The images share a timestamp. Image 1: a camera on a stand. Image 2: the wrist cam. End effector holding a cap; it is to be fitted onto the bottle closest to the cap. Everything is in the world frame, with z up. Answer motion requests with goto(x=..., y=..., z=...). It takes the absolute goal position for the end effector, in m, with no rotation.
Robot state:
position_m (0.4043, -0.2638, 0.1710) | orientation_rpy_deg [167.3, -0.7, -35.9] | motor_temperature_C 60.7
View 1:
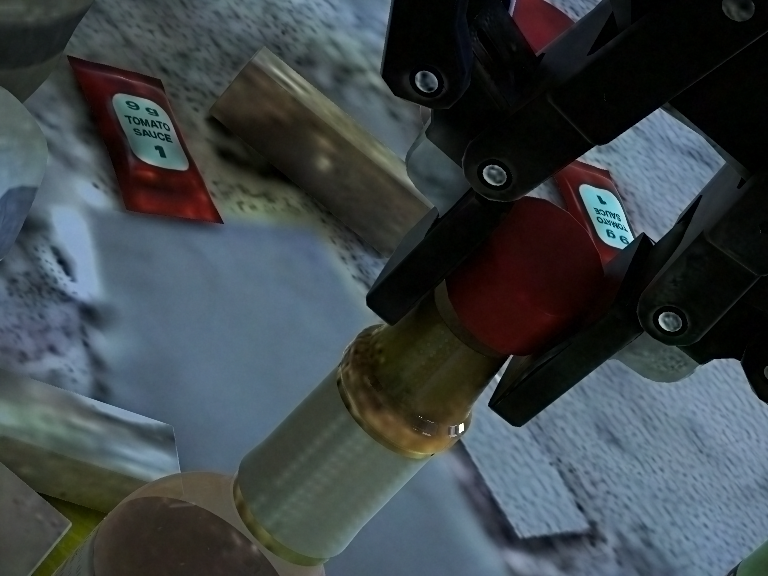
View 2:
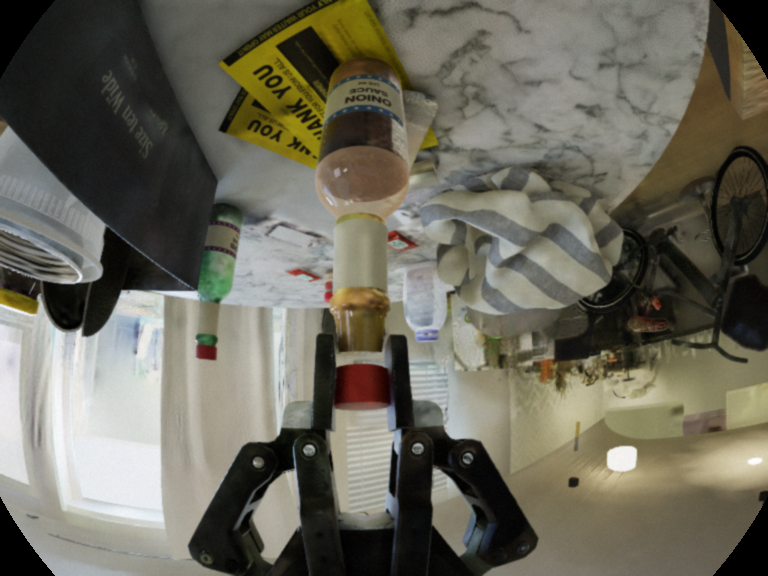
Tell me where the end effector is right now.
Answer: (0.4043, -0.2638, 0.1710)
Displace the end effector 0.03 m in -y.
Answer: goto(x=0.4043, y=-0.2938, z=0.1710)
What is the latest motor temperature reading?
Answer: 60.7 C
